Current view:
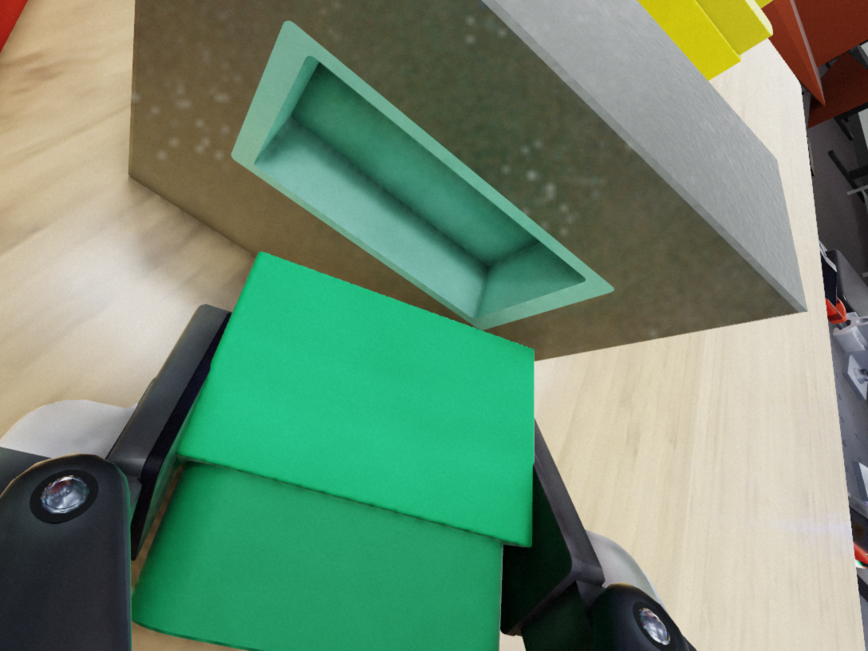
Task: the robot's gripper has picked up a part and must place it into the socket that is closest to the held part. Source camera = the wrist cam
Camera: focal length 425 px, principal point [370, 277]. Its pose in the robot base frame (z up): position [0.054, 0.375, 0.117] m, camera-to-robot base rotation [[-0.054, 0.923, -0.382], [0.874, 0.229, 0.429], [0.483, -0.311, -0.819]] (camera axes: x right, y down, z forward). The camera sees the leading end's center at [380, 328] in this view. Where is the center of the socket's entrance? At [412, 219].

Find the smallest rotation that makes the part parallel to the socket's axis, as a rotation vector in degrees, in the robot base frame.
[2, 4, -8]
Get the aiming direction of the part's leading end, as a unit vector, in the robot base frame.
[-0.97, 0.21, -0.07]
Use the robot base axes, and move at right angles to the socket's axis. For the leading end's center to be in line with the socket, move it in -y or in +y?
-y
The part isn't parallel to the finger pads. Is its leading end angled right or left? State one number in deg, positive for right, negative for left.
0
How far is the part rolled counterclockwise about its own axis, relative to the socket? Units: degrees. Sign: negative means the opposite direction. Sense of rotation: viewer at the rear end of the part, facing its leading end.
12
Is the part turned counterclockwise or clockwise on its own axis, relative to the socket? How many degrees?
Counterclockwise, 12 degrees
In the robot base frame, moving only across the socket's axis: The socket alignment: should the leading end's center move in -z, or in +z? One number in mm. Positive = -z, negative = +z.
-22.9
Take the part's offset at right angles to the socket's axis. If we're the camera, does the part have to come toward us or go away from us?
toward us
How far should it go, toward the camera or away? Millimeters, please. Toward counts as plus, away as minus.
+25.8 mm
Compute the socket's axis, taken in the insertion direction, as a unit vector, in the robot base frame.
[-0.94, 0.35, 0.00]
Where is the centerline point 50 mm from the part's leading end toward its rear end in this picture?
[326, 580]
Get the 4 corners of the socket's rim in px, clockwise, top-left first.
[308, 52], [588, 280], [473, 319], [252, 164]
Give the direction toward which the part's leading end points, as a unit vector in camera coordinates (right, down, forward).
[0.20, -0.83, 0.53]
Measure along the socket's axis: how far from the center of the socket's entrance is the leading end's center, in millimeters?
13.1 mm
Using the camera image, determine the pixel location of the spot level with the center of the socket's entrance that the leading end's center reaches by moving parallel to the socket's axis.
[398, 285]
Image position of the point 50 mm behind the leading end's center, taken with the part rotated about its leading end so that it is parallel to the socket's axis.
[284, 565]
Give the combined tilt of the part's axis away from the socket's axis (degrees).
9 degrees
